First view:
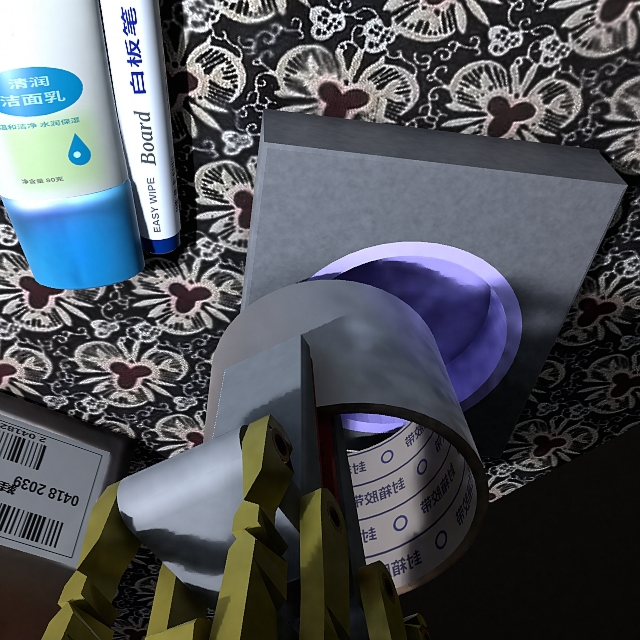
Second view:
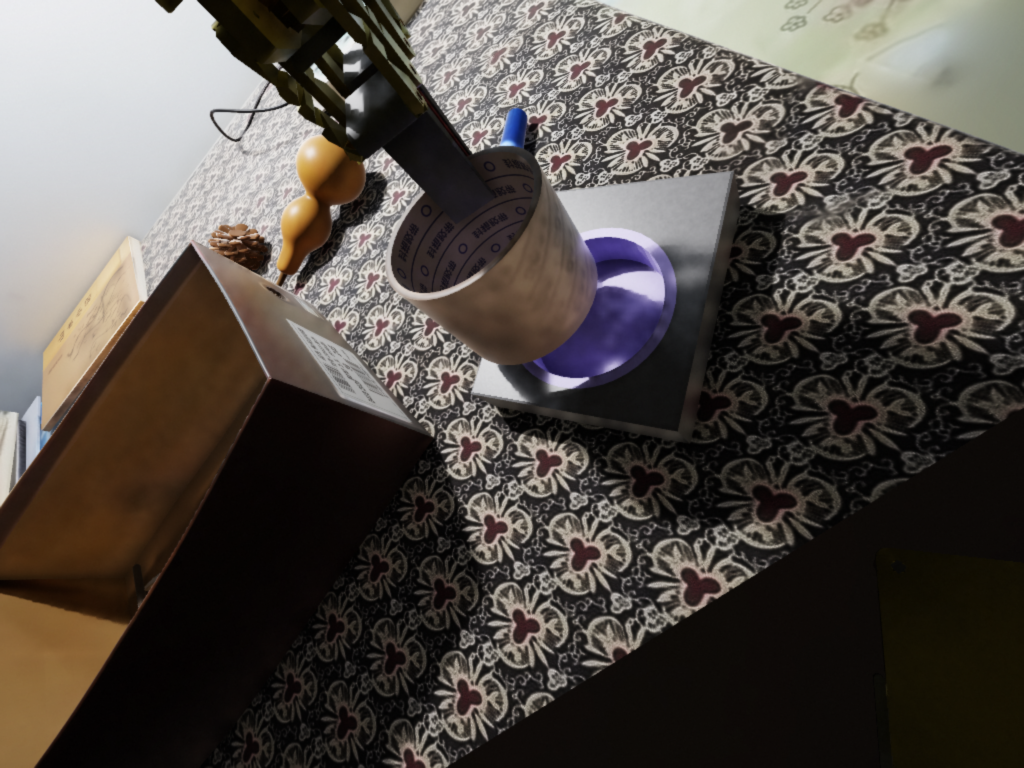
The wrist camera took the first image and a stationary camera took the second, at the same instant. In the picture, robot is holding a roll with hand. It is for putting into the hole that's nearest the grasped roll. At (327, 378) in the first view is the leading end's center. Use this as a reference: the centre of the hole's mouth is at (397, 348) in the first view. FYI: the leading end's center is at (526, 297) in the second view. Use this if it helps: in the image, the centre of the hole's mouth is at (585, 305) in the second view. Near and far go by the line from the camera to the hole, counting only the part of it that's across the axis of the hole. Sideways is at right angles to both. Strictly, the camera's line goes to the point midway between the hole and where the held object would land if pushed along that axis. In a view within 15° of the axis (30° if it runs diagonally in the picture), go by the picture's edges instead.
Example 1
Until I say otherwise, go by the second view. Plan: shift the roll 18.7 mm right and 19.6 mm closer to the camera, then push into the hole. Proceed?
No. Swing the roll's tail end 3.4° left and 4.1° closer to the camera, pivoting on its leading end. Then make that move, and slide it straight in.
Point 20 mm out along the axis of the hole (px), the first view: (407, 385)
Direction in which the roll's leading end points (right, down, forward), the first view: [-0.06, -0.54, 0.84]
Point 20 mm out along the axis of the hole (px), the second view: (570, 287)
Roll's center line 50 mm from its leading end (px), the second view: (472, 236)
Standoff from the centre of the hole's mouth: 15.3 mm
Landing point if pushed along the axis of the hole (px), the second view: (539, 309)
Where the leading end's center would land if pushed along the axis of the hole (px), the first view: (323, 349)
